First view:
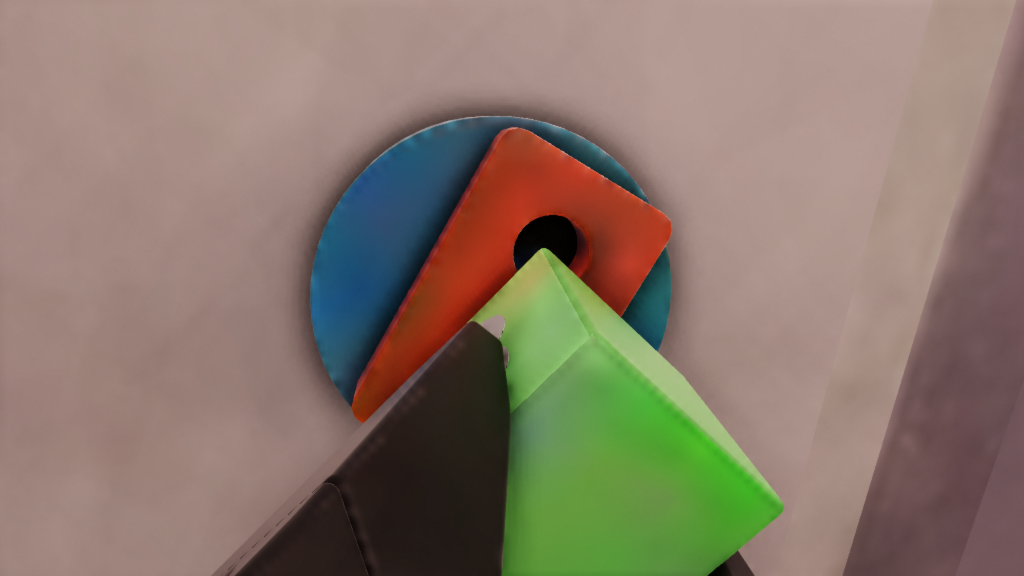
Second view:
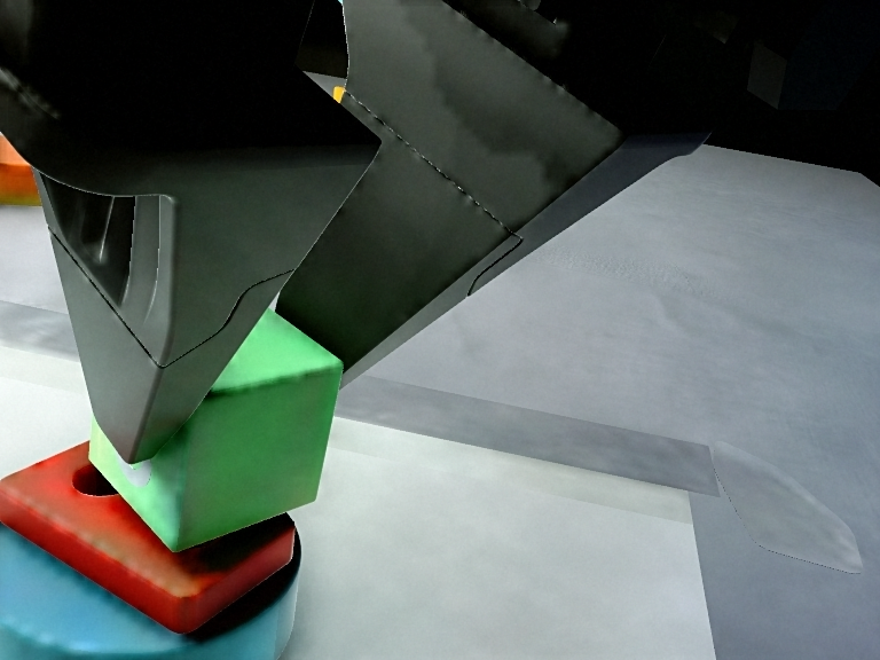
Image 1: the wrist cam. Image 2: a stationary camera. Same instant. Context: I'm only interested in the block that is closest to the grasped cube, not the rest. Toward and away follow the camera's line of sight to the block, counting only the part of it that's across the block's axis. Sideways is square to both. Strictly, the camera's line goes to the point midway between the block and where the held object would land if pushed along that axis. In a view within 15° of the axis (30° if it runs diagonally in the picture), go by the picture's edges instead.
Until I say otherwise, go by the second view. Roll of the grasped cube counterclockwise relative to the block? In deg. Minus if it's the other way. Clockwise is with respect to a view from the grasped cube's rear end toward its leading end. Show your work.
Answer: Across its leading end, its midline runs from (127, 505) to (270, 460)
Matched to the block, that would run from (139, 516) to (259, 452)
So it's rolled about 13° clockwise
Final answer: -13

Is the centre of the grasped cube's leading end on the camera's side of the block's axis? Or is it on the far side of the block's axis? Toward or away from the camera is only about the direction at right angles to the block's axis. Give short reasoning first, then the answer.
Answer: The second view: leading end at (203, 481), block at (147, 501)
The first view: leading end at (542, 385), block at (512, 320)
Let g be the gap along the axis, d the offset away from the second view's camera, and s the offset to the right in the second view
s ≈ 8.7 mm
In the second view it looks 3.0 mm out along the axis: 0.83 g + 0.56 d - 0.02 s = 3.0
In the first view it looks -0.3 mm across the axis (right is positive): 0.98 d - 0.19 s = -0.3
Solving: g = 2.9 mm, d = 1.4 mm
Final answer: Far side

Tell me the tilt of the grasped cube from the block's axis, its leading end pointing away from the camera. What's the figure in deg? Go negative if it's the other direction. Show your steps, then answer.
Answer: If it were straight, the grasped cube would be seen about 57° from end-on
It's seen about 54° from end-on
Its rear end leans 57 - 54 = 3° towards the camera, so its leading end points away from the camera
Final answer: 3

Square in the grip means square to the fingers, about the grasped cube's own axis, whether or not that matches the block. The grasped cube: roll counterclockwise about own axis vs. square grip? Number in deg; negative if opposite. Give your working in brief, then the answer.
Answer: Across its leading end, its midline runs from (127, 505) to (270, 460)
Square in the fingers, that would run from (128, 507) to (269, 459)
So it's rolled about 2° clockwise
Final answer: -2
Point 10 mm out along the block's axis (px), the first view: (525, 347)
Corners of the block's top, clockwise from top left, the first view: (511, 117), (682, 223), (513, 493), (342, 418)
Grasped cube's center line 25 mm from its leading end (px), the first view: (582, 512)
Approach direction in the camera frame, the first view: [-0.15, -0.26, 0.95]
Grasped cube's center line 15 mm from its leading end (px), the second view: (214, 404)
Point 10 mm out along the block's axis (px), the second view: (149, 447)
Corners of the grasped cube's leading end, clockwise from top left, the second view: (86, 460), (228, 422), (318, 503), (172, 556)
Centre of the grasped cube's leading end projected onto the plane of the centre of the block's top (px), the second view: (202, 496)
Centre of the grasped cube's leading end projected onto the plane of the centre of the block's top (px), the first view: (538, 377)

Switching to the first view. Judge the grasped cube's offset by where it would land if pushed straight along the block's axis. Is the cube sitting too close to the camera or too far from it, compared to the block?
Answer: Too far

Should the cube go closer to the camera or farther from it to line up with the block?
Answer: Closer
